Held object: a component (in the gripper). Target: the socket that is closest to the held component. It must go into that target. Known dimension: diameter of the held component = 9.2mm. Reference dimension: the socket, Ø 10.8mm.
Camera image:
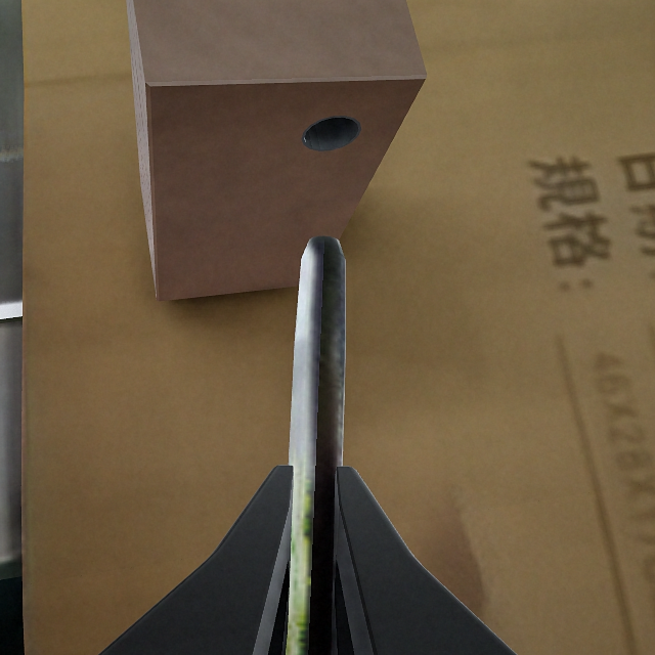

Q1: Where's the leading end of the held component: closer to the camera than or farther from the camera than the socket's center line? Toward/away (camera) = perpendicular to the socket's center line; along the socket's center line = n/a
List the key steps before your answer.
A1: Leading end at x=324, y=239, socket at x=331, y=134
Gap along the axis ≈ 21.2 mm
Pushed straight in, it lands at x=303, y=143
Its miss has a component of 2.2 px farther from the camera
Scale that way ≈ 2.72 px/mm
Offset = 2.2 / 2.72 = 0.8 mm
So: Farther
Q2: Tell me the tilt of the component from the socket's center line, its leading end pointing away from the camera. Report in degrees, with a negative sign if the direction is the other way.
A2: 2
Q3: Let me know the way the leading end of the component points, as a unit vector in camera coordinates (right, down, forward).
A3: [0.03, -0.96, 0.29]
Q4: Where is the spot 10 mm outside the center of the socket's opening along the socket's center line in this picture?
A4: x=341, y=178
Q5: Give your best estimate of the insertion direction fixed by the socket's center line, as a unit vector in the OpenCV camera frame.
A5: [-0.20, -0.94, 0.27]
